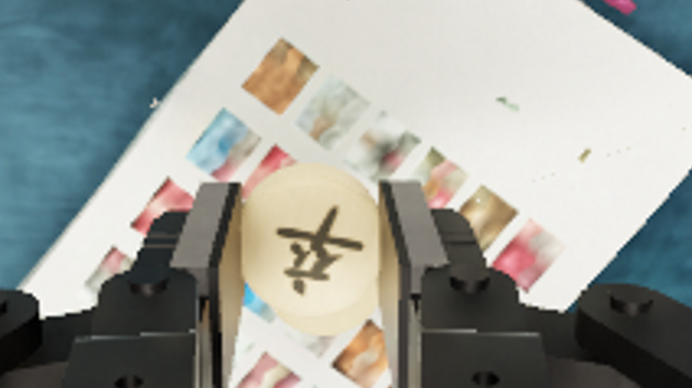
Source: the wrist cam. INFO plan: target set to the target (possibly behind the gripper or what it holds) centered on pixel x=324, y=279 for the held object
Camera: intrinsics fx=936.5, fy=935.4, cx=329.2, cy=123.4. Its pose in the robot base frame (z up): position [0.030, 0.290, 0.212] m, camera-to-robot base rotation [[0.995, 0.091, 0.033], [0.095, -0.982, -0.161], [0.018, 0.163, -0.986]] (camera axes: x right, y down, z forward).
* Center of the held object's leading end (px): (310, 229)
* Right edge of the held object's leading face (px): (382, 227)
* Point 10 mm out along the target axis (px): (325, 296)
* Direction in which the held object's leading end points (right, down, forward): [-0.02, -0.25, 0.97]
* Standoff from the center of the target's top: 21.7 mm
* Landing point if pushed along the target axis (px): (310, 199)
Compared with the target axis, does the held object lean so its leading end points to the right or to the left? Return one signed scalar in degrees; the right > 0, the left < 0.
0
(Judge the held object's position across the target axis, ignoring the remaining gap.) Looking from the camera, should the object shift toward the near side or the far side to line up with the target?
Far side
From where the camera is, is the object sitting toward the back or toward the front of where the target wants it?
front
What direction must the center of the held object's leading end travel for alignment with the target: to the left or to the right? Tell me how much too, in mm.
2.4 mm right
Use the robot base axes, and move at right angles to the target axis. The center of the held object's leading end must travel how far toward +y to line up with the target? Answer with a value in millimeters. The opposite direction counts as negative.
-16.5
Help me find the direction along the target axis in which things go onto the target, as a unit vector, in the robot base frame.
[0.00, 0.00, -1.00]
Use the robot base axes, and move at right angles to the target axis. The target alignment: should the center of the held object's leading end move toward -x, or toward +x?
+x
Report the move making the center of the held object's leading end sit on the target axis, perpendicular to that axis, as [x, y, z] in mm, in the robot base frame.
[4.3, -16.5, 0.0]
